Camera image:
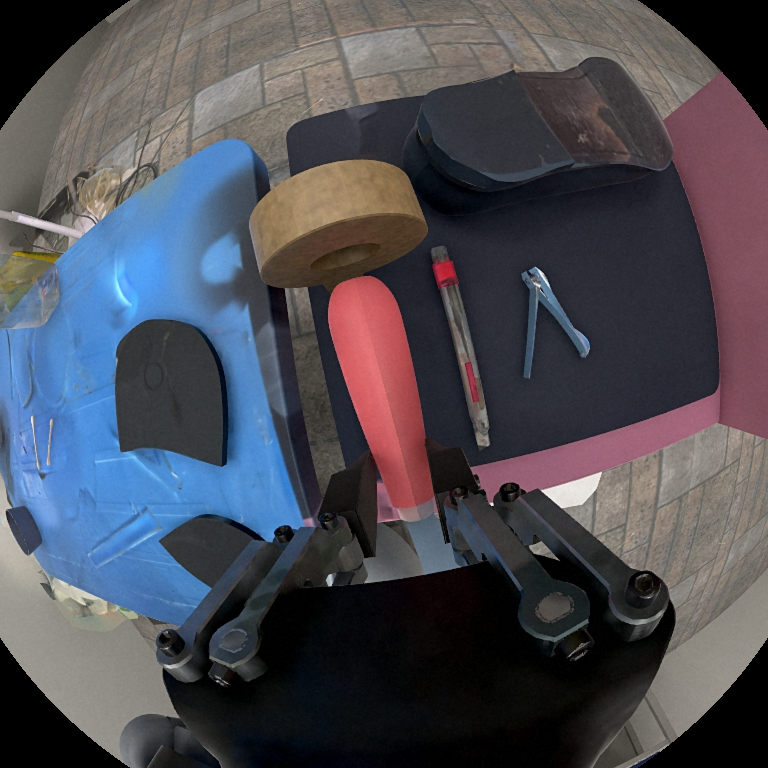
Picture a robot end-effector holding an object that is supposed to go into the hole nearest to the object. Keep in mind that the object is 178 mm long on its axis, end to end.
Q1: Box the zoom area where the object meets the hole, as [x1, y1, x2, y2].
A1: [210, 150, 510, 450]
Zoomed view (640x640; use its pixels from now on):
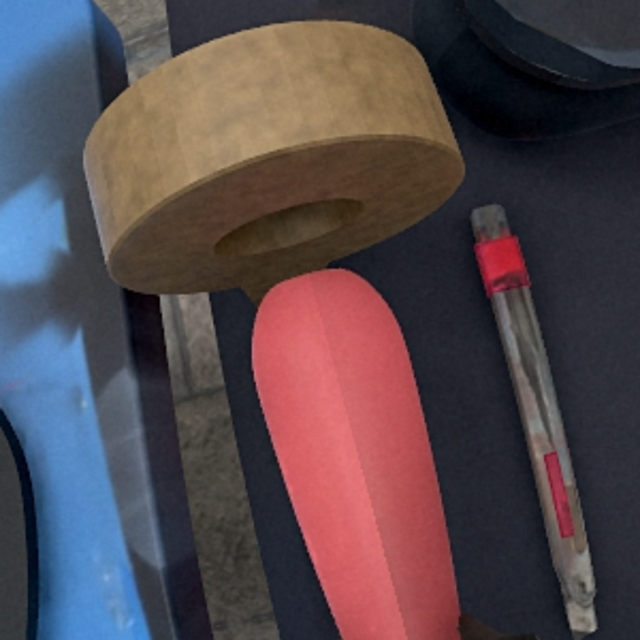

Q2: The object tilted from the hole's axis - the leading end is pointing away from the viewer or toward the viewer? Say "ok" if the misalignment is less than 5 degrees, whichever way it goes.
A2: ok

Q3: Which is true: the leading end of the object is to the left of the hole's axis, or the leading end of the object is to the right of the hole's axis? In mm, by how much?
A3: Right, 0.3 mm

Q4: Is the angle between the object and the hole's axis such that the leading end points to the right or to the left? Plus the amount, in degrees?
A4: Right, 1 degree

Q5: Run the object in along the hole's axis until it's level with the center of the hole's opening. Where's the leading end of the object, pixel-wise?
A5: (293, 234)

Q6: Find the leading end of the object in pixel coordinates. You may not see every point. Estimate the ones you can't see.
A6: (307, 280)

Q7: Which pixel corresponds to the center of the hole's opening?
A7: (289, 228)

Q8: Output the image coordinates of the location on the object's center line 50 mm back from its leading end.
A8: (375, 513)

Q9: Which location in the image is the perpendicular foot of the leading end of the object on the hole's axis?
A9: (303, 275)

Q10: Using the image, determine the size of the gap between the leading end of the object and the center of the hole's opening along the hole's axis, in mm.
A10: 10.5 mm

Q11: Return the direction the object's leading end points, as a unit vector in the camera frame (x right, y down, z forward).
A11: [-0.28, -0.96, -0.06]

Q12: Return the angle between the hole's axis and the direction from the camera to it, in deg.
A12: 72 degrees

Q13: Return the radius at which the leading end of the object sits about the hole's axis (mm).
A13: 4.7 mm
